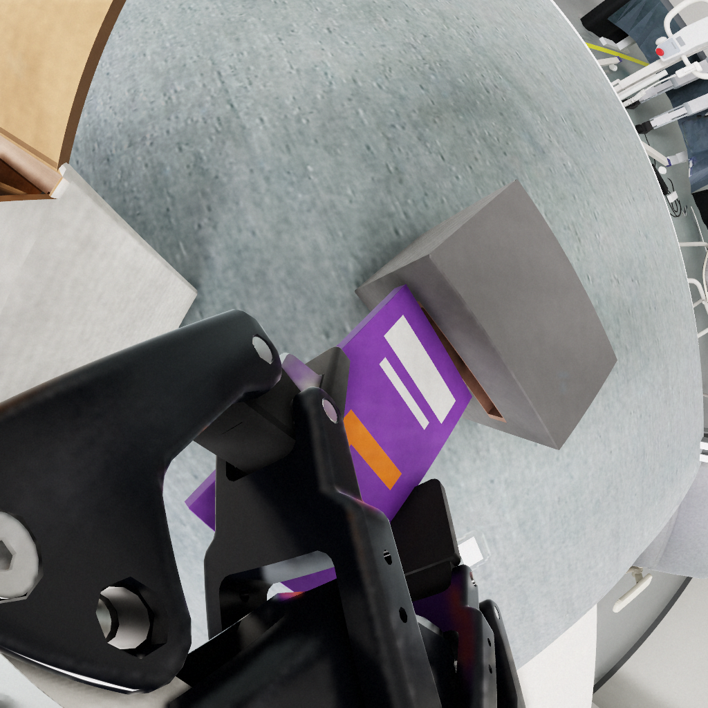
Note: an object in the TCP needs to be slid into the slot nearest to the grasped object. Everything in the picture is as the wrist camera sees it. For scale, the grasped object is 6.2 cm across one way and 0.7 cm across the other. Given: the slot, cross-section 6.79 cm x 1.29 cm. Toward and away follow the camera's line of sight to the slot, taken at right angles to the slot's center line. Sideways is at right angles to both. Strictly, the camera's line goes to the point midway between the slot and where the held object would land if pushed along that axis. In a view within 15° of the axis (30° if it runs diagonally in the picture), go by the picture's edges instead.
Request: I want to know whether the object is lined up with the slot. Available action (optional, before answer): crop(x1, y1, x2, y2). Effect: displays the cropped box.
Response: crop(260, 120, 600, 460)
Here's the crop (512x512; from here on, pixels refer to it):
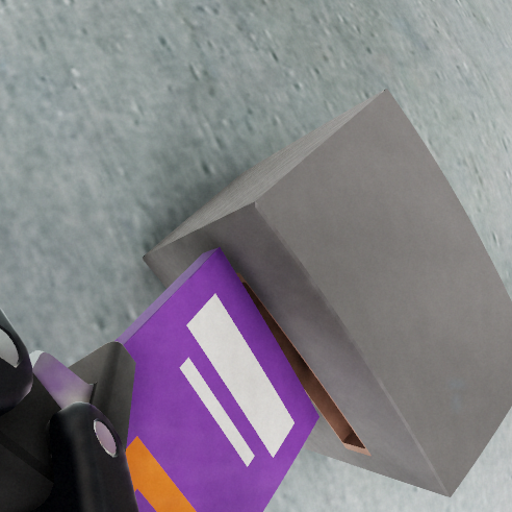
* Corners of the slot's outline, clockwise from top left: [226, 285], [245, 281], [366, 449], [342, 442]
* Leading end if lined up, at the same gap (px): [291, 379]
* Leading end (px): [266, 339]
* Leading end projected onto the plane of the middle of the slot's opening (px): [275, 329]
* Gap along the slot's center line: 4.1 mm

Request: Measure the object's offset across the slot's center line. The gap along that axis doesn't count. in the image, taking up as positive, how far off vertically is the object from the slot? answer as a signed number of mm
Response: +13.9 mm
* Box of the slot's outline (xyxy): [226, 281, 366, 449]
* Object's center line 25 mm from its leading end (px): [223, 397]

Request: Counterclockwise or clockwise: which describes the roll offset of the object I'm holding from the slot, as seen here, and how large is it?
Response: Clockwise, 7°.

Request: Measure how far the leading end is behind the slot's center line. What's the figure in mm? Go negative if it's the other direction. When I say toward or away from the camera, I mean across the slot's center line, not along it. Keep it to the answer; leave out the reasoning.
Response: -9.1
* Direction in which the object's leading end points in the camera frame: [0.58, -0.62, 0.53]
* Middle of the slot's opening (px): [300, 370]

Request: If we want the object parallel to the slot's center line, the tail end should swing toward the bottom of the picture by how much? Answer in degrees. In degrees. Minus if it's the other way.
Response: -7

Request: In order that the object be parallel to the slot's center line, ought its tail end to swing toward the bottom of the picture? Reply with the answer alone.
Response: No

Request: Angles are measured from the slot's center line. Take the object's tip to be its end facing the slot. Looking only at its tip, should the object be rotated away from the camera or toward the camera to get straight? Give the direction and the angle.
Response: Toward the camera, 20°

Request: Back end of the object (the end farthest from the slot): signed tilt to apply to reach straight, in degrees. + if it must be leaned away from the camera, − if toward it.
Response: 20°
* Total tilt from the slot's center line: 22°
